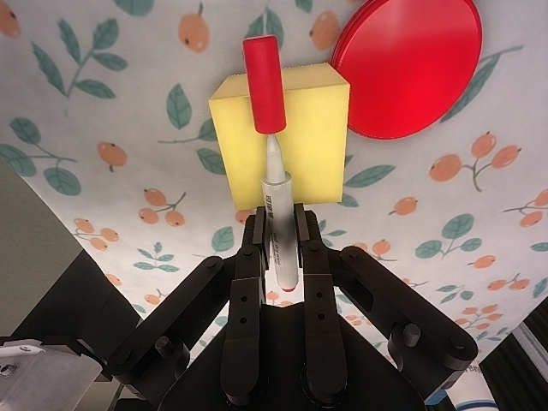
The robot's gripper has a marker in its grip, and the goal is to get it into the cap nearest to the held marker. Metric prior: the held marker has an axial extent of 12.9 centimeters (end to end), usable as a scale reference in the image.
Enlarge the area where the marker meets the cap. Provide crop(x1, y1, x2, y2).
crop(230, 90, 330, 190)
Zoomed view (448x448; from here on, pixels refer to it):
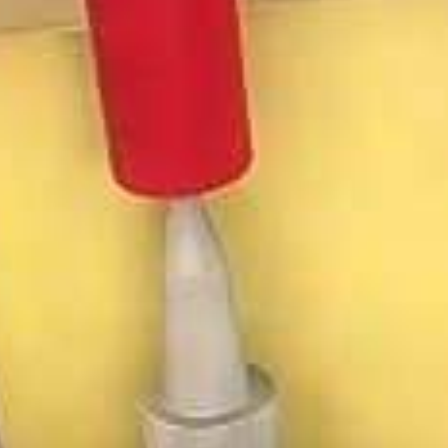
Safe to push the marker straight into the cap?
Yes. It's lined up and straight, so guide it straight in.
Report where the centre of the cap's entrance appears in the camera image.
(183, 174)
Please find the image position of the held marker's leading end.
(185, 194)
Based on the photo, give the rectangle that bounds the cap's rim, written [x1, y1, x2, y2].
[124, 152, 242, 197]
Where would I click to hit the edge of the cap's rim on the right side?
(243, 165)
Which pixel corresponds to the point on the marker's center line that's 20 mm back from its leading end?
(202, 350)
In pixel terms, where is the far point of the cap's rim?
(180, 153)
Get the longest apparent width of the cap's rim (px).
119
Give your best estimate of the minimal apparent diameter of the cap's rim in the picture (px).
43
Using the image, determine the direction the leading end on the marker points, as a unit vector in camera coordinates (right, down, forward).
[-0.10, -0.79, -0.60]
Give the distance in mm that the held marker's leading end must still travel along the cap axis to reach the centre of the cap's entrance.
3 mm
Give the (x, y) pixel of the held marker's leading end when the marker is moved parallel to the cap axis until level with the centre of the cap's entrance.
(181, 168)
